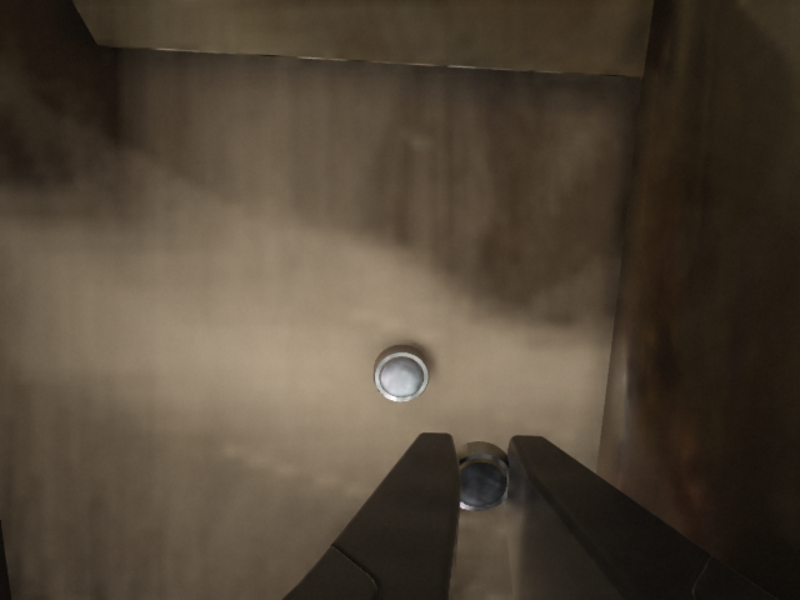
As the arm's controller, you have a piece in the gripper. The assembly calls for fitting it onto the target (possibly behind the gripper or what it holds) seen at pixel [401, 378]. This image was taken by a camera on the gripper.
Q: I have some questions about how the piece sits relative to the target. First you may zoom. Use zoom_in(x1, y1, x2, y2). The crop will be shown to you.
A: zoom_in(290, 260, 590, 560)
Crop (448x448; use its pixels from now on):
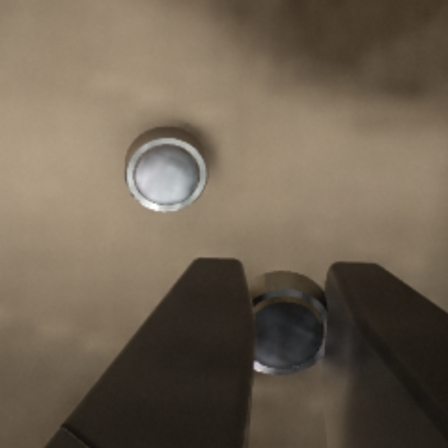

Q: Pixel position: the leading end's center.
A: (279, 314)

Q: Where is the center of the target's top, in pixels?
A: (166, 177)

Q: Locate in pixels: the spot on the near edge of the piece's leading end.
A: (274, 268)

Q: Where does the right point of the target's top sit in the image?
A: (208, 172)

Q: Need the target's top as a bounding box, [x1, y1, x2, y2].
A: [125, 139, 207, 215]

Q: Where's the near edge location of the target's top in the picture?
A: (161, 139)

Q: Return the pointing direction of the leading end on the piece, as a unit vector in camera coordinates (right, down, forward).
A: [-0.01, -0.33, 0.94]

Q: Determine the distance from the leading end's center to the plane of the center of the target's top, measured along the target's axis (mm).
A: 24.6

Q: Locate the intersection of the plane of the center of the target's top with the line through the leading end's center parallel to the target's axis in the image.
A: (255, 192)

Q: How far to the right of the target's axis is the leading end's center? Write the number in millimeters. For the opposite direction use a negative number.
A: 8.9

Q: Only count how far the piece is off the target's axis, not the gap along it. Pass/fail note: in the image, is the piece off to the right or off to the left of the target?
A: Off to the right

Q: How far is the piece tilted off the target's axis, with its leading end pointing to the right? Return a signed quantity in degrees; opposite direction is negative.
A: 0.4

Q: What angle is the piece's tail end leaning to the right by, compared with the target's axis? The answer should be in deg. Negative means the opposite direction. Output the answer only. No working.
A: -0.4

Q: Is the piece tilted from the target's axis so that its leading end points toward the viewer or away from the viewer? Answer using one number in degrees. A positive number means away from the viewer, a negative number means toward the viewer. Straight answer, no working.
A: -0.2

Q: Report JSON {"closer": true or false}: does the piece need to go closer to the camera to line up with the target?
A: {"closer": true}

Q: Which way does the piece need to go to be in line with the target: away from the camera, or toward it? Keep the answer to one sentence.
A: It needs to go toward the camera.
